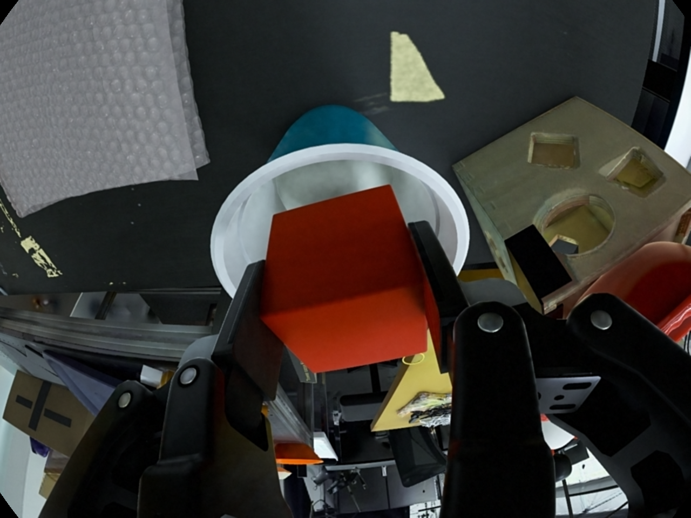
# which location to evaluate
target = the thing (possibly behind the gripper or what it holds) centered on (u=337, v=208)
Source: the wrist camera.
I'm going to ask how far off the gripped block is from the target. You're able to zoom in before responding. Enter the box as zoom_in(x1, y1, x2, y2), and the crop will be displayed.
zoom_in(210, 120, 460, 370)
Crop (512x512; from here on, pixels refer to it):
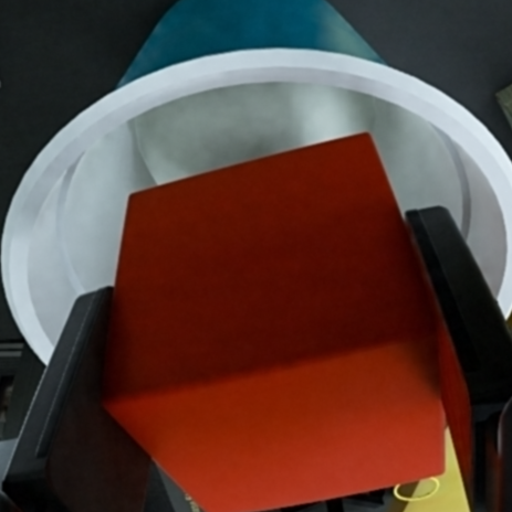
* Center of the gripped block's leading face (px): (276, 248)
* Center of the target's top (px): (260, 181)
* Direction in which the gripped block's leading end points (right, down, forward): [-0.08, -0.72, 0.69]
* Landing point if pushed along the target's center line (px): (267, 166)
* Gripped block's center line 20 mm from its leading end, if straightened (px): (284, 325)
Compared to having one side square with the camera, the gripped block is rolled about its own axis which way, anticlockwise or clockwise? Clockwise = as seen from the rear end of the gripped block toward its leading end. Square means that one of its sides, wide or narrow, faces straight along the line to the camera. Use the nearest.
Anticlockwise
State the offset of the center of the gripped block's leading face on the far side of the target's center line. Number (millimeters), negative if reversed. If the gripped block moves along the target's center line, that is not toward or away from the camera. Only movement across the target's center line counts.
-4.2
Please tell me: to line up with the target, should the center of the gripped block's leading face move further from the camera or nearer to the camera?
Further
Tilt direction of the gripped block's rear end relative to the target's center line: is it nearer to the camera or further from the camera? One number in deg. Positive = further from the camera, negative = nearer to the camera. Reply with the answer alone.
+1
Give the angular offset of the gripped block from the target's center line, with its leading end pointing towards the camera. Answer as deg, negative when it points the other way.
+1
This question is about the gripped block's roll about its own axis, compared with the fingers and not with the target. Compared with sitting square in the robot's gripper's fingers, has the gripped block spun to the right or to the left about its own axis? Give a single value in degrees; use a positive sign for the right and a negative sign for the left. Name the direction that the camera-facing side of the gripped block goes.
+1
